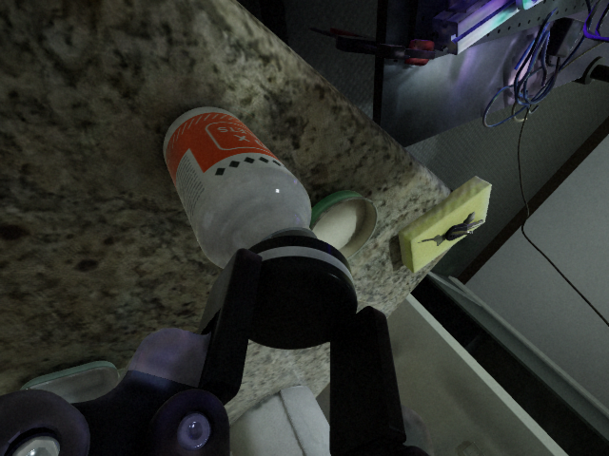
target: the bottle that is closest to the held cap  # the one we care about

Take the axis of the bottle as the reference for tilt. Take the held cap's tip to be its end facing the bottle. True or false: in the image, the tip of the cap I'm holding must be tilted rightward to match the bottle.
False
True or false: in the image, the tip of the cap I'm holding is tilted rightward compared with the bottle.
True
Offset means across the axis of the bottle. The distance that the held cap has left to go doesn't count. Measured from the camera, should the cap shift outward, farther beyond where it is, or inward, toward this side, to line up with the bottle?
Outward
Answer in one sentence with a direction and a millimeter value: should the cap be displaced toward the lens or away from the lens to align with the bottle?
It should be displaced 4 mm away from the lens.
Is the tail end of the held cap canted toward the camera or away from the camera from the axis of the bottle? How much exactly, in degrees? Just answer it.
toward, 13°
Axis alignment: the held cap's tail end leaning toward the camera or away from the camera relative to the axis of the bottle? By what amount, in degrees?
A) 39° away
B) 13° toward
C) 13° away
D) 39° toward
B
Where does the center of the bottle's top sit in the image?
(282,261)
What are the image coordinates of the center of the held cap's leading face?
(292,280)
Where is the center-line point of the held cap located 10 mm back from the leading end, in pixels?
(292,303)
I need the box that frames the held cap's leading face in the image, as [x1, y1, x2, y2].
[232, 234, 351, 317]
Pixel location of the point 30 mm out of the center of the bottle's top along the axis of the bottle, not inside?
(323,323)
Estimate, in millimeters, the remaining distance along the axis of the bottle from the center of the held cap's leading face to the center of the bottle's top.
13 mm
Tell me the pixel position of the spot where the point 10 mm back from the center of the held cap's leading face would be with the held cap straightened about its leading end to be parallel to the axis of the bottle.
(306,302)
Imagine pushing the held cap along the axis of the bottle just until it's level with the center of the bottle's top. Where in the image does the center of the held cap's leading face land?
(276,257)
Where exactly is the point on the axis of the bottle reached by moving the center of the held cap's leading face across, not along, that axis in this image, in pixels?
(298,284)
